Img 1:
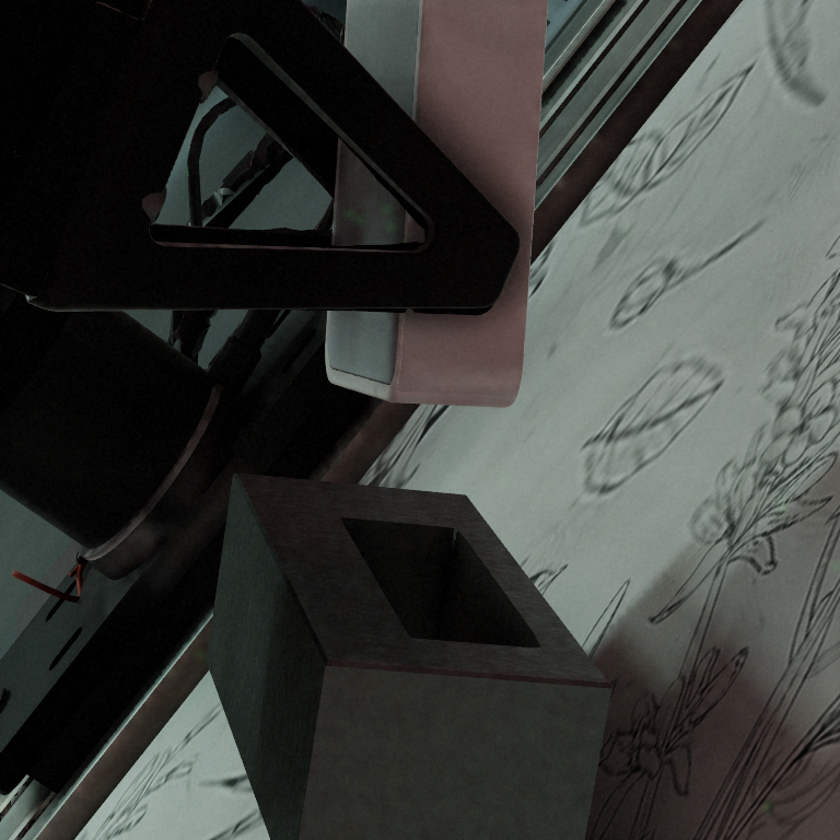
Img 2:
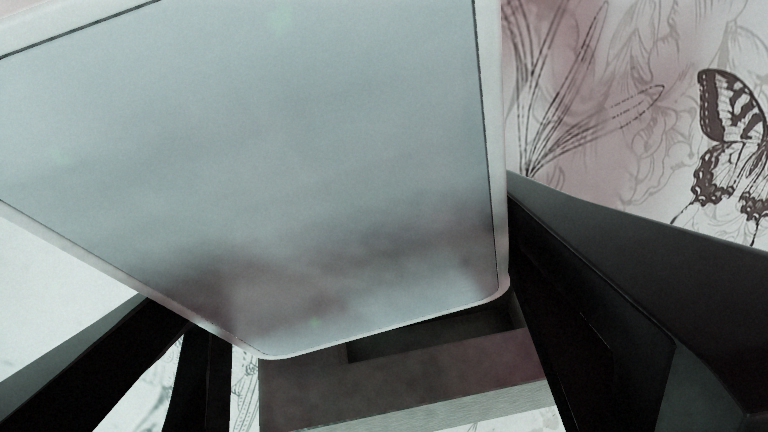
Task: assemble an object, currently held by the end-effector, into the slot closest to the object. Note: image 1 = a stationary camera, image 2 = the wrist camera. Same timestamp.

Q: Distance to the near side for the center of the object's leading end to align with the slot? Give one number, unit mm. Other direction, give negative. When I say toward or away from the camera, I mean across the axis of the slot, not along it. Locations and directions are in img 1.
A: 16.4
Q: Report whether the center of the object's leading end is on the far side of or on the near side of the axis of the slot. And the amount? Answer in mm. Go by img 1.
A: Far side, 16.4 mm
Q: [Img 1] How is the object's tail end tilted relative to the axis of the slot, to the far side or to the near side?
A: Far side
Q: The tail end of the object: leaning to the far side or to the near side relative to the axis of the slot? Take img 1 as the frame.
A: Far side
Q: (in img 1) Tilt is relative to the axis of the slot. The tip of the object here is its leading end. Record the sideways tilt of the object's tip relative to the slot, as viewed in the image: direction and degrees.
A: Right, 6°
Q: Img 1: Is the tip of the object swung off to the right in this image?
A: Yes.
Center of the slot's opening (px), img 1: (435, 578)
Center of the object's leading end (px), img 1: (415, 395)
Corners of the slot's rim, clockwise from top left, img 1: (339, 517), (458, 528), (545, 649), (409, 637)
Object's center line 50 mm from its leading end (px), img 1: (432, 116)
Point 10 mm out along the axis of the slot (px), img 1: (444, 524)
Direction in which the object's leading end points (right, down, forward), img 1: [-0.06, 1.00, 0.06]
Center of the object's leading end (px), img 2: (378, 294)
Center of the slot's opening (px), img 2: (435, 310)
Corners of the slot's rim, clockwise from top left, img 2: (331, 299), (521, 262), (547, 322), (339, 365)
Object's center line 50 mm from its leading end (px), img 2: (311, 195)
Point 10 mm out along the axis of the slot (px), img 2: (436, 297)
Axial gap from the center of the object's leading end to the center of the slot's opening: 28.4 mm
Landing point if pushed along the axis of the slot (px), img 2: (384, 334)
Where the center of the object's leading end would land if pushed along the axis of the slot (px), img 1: (392, 545)
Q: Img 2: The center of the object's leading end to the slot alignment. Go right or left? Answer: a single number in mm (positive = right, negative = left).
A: 17.0
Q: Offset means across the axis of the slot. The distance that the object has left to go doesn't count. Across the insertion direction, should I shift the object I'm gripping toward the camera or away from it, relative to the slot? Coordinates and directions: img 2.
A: I should shift it away from the camera.
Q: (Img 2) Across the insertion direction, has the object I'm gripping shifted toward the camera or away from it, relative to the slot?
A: It has shifted toward the camera.
